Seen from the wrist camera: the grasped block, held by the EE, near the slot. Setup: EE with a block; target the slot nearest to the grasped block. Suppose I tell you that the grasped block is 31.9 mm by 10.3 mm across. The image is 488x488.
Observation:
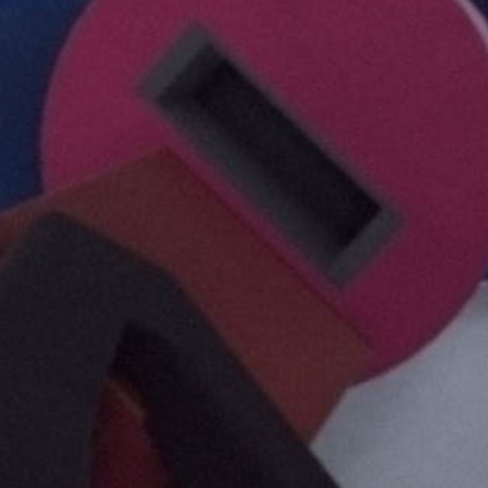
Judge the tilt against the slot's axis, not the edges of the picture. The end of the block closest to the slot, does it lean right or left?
It leans right.

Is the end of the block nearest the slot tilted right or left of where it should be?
right

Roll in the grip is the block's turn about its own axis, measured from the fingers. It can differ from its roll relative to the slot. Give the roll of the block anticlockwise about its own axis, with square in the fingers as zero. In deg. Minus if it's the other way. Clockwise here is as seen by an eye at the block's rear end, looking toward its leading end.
1

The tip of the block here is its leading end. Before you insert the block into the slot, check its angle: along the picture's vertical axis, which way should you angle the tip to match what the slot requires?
Down

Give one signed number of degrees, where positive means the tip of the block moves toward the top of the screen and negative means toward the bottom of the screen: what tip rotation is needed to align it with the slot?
-4

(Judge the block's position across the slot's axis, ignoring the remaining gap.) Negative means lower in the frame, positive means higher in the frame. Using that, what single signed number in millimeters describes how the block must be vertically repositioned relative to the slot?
+11.3 mm

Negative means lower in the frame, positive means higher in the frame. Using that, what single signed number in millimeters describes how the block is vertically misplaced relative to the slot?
-11.3 mm

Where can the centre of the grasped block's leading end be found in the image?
(241, 275)

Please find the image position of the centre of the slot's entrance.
(266, 152)

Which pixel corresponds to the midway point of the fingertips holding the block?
(65, 290)

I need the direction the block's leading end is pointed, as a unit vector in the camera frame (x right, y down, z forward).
[0.28, -0.04, 0.96]

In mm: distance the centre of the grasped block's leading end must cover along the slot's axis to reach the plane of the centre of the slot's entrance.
Hard to tell when looking along the axis: roughly 20 to 38 mm. A side view would help.

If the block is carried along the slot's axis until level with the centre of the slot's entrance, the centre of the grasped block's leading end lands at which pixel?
(294, 238)

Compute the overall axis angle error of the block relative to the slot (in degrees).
6 degrees
